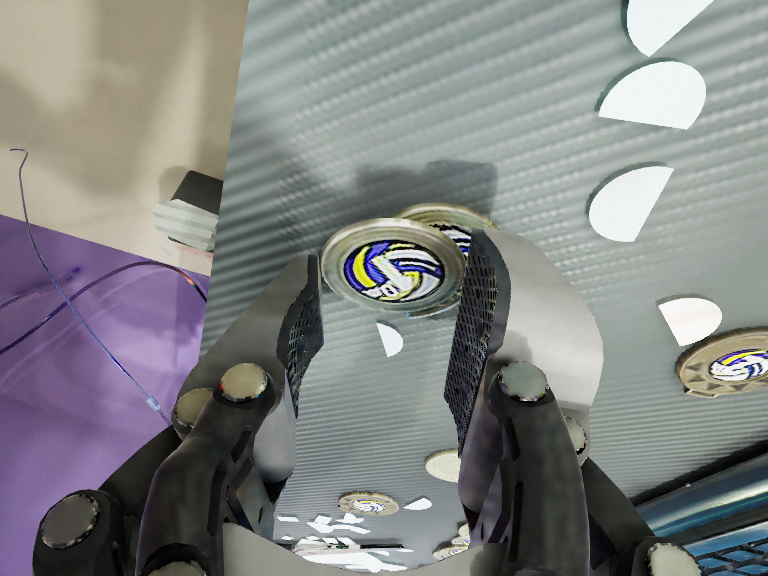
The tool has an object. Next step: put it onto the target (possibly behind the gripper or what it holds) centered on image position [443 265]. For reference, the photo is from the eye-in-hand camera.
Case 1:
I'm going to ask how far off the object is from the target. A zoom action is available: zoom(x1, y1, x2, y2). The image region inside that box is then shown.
zoom(170, 60, 570, 460)
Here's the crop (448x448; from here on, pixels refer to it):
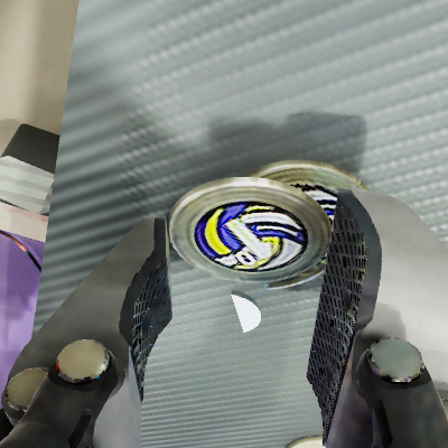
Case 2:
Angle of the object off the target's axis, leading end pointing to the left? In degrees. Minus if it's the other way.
+1.1
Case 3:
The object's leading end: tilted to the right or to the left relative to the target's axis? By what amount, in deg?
Left, 1.1°
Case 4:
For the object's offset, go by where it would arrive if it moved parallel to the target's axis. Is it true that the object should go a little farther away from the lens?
Yes
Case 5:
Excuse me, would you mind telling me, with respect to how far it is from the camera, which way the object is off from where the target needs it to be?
Too near the camera
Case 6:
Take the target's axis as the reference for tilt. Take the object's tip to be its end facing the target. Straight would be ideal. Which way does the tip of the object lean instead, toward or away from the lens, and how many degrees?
Toward the lens, 6.1°
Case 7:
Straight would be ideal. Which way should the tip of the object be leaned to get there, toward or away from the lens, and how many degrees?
Away from the lens, 6.1°
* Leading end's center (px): (254, 237)
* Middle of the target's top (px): (305, 229)
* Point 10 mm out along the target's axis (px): (305, 259)
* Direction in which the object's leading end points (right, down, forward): [0.06, -0.81, 0.58]
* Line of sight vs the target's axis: 45.1°
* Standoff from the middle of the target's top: 5.4 mm
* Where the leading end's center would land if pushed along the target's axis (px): (255, 221)
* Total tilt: 6.2°
